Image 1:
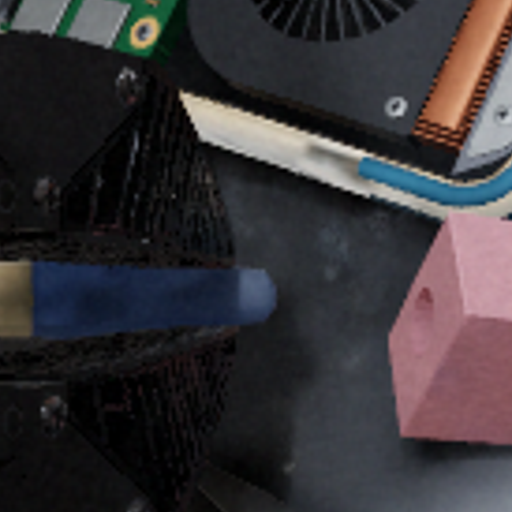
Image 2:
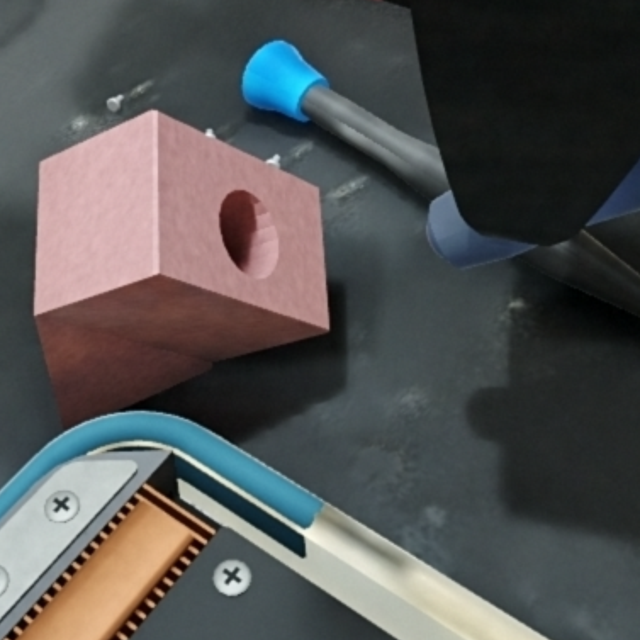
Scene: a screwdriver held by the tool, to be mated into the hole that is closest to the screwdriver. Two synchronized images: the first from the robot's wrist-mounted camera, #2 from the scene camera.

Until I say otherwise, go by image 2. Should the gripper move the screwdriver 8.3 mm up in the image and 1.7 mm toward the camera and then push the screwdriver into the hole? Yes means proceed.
No. Swing the screwdriver's tail end 5° down in the image and 5° toward the camera, pivoting on its leading end. Then make that move, and slide it straight in.
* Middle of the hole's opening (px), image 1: x=421, y=323
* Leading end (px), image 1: x=274, y=296
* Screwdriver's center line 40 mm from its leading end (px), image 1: x=54, y=298
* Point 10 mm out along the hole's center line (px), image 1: x=369, y=317
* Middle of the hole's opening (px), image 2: x=249, y=233
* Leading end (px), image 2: x=435, y=240
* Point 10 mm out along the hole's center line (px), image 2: x=306, y=214
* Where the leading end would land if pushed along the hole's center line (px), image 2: x=274, y=288
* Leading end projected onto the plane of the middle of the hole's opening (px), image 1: x=409, y=311

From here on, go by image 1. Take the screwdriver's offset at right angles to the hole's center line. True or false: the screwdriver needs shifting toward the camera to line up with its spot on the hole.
True
